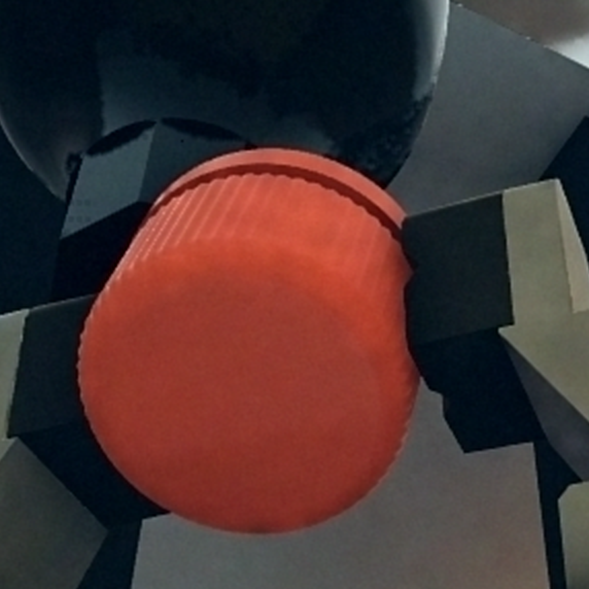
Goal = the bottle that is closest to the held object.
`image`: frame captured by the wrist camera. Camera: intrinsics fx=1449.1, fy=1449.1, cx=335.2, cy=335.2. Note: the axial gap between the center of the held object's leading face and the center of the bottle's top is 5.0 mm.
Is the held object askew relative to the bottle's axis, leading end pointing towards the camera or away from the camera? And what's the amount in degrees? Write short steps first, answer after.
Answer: Leading end at x=282, y=293
20 mm back along its center line: x=241, y=394
If it were straight, that would be at x=271, y=436
The difference has a component of 33.0 px towards the camera
At about 8.36 px/mm, that's 33.0 / 8.36 = 3.9 mm
Its rear end leans asin(3.9 / 20) = 11° that way, so its leading end points away from the camera
=> Away, 11°
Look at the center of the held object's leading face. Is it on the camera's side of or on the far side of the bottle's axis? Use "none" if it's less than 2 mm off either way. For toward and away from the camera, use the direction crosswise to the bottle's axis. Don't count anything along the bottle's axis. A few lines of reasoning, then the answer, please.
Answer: Leading end at x=282, y=293, bottle at x=166, y=301
Gap along the axis ≈ 5.0 mm
Pushed straight on, it lands at x=285, y=262
Its miss has a component of 53.9 px towards the camera
Scale that way ≈ 7.67 px/mm
Offset = 53.9 / 7.67 = 7.0 mm
=> Camera's side
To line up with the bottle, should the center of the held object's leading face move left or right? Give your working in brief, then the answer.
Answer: Leading end at x=282, y=293, bottle at x=166, y=301
Gap along the axis ≈ 5.0 mm
Pushed straight on, it lands at x=285, y=262
Its miss has a component of 112.7 px right
Scale that way ≈ 9.84 px/mm
Offset = 112.7 / 9.84 = 11.5 mm
=> Left
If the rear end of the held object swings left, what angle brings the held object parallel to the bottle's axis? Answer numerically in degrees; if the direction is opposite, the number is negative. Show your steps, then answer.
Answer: Leading end at x=282, y=293
20 mm back along its center line: x=241, y=394
If it were straight, that would be at x=271, y=436
The difference has a component of 36.1 px left
At about 11.54 px/mm, that's 36.1 / 11.54 = 3.1 mm
Its rear end leans asin(3.1 / 20) = 9° that way, so its leading end points right
=> -9
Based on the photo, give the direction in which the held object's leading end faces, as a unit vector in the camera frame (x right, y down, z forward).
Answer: [0.15, -0.46, 0.88]
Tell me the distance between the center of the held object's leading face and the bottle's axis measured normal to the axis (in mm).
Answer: 13.4 mm
